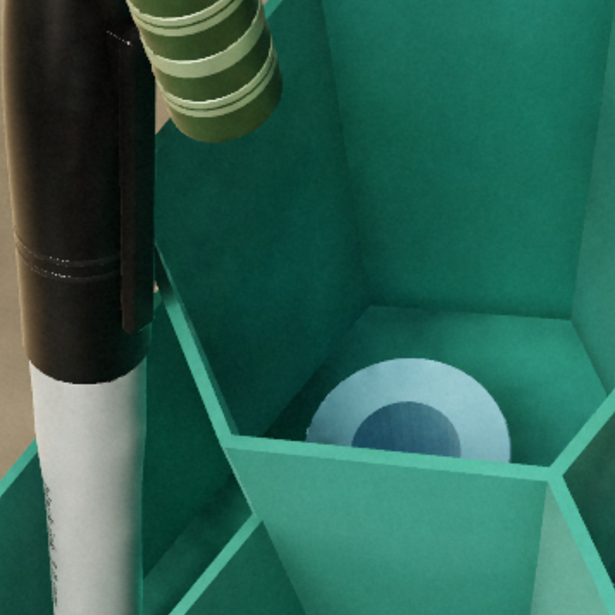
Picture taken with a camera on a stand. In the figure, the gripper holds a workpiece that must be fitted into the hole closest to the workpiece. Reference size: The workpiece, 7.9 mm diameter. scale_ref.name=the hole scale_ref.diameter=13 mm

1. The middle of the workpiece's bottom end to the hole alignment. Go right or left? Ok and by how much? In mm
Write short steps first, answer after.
Leading end at (226, 98), hole at (405, 452)
Gap along the axis ≈ 91.3 mm
Pushed straight in, it lands at (337, 492)
Its miss has a component of 74.5 px left
Scale that way ≈ 8.47 px/mm
Offset = 74.5 / 8.47 = 8.8 mm
So: 8.8 mm right
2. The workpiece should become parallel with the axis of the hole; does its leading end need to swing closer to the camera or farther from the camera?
farther
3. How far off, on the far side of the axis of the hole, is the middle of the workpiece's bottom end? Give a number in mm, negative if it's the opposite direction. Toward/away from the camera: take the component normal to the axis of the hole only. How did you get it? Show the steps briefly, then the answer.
Leading end at (226, 98), hole at (405, 452)
Gap along the axis ≈ 91.3 mm
Pushed straight in, it lands at (337, 492)
Its miss has a component of 24.7 px closer to the camera
Scale that way ≈ 7.85 px/mm
Offset = 24.7 / 7.85 = 3.1 mm
So: -3.1
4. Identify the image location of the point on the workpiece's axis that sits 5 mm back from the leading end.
(210, 47)
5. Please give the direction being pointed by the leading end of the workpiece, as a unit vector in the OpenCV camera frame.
[0.33, 0.38, 0.86]
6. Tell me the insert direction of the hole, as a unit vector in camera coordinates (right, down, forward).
[0.27, 0.22, 0.94]
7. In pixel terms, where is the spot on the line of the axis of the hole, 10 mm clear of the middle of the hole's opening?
(401, 425)
